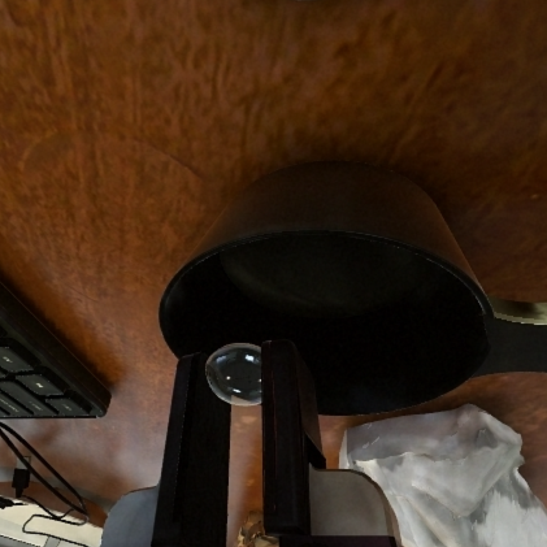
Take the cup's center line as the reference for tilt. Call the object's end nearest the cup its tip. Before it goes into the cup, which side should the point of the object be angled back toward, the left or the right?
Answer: It should be angled back toward the right.
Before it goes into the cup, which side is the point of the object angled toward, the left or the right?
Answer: It's angled toward the left.
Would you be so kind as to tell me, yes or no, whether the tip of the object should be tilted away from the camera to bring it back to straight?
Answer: No
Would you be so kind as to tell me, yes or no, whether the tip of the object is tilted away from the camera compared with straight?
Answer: Yes
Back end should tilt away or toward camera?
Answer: away
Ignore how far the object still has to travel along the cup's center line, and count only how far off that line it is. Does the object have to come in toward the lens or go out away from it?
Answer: out
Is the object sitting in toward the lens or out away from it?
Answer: in
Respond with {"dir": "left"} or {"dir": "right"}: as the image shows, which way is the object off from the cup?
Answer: {"dir": "left"}
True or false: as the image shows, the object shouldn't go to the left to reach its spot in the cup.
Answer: True
